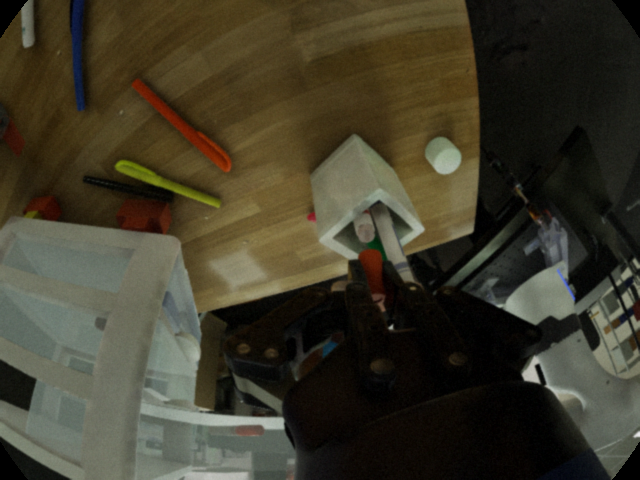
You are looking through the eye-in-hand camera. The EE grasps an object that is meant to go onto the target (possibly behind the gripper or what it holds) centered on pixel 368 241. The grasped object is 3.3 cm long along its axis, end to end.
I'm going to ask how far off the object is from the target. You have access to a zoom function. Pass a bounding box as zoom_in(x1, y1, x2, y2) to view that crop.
zoom_in(320, 210, 420, 310)
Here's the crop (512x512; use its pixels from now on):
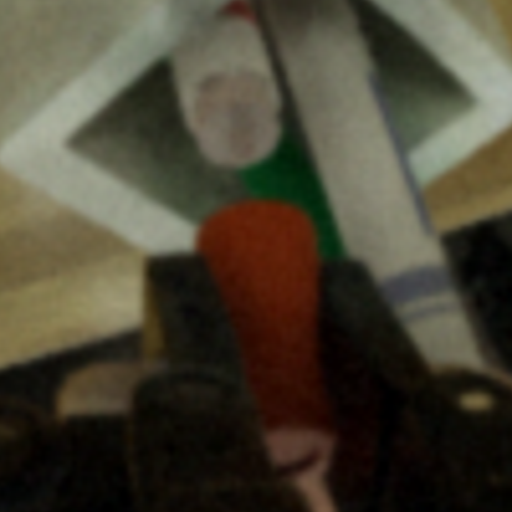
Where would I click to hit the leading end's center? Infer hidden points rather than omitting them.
(254, 238)
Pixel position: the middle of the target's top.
(246, 160)
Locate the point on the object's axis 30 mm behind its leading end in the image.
(280, 436)
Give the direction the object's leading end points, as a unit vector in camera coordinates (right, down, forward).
[0.02, -0.73, 0.68]
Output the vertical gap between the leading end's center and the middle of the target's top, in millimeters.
15.6 mm
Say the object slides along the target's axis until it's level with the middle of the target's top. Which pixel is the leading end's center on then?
(230, 151)
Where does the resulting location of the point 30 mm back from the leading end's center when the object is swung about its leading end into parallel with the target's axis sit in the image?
(306, 434)
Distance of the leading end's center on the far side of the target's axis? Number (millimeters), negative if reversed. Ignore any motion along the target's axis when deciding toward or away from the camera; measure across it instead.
-2.8
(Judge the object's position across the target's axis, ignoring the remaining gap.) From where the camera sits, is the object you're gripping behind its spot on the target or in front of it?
In front
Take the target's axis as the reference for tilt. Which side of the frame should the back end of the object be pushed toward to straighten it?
Right
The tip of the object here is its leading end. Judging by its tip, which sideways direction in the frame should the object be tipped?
Left
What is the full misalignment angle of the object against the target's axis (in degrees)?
6°
